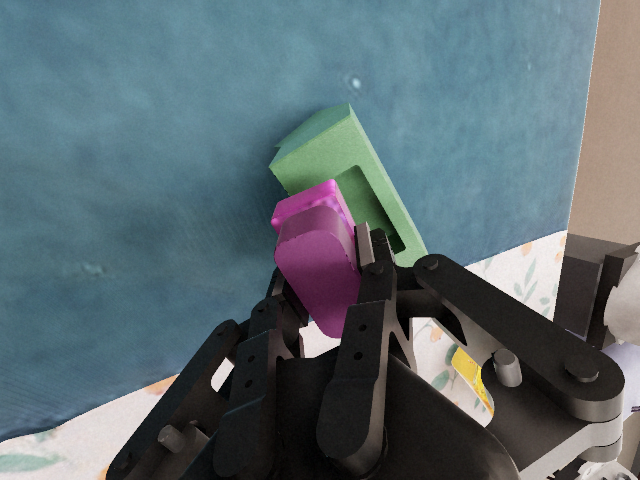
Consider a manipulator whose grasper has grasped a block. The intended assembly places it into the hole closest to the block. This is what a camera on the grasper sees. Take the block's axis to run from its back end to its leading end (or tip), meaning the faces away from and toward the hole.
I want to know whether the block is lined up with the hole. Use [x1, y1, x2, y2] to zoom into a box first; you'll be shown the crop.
[170, 110, 450, 390]
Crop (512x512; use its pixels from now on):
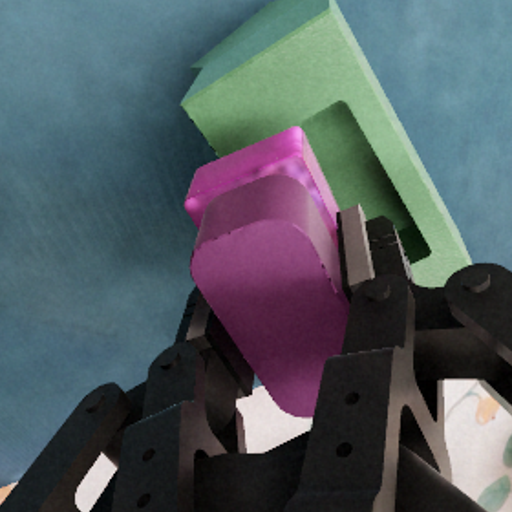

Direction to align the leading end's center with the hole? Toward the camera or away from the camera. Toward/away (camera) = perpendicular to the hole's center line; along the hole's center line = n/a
Away

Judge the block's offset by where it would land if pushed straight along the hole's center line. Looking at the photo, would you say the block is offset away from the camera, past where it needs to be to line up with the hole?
No

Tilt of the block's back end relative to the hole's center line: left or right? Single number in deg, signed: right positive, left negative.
1

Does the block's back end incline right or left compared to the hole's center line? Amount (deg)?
Right, 1°

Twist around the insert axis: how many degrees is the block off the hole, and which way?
7°, clockwise

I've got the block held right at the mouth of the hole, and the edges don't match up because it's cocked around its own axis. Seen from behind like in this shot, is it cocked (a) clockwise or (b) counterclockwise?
a

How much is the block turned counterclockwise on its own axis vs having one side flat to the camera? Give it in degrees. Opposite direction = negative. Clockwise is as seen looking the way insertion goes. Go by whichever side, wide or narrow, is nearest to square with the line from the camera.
25

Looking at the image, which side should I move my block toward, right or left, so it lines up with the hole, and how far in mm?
Right, 16.6 mm

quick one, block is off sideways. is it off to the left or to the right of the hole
to the left
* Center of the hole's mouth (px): (345, 205)
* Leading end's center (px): (293, 238)
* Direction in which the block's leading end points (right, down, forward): [0.04, -0.53, 0.85]
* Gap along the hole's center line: 26.7 mm
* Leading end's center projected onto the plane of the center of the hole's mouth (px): (295, 197)
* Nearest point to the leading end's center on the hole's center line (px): (349, 248)
